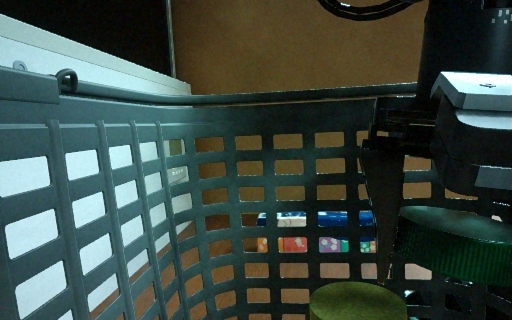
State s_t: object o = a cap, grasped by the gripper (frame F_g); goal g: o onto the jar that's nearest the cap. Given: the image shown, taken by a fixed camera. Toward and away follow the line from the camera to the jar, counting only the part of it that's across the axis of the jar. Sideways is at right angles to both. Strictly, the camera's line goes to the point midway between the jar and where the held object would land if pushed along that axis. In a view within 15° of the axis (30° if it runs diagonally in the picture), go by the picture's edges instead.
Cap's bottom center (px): (453, 256)
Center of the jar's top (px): (356, 302)
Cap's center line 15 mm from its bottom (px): (457, 230)
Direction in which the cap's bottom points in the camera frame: [-0.09, 0.99, 0.12]
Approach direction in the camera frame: [0.05, 0.99, 0.10]
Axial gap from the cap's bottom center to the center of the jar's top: 36.5 mm
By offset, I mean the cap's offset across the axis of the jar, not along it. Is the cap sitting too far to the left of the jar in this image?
No
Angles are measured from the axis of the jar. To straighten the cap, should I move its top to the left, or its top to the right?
Top to the left
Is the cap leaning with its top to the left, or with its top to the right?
Top to the right
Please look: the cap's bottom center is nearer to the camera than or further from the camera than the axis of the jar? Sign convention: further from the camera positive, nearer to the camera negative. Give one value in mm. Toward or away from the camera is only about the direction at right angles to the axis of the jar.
-2.7
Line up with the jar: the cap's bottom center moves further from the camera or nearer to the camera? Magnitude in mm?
2.7 mm further
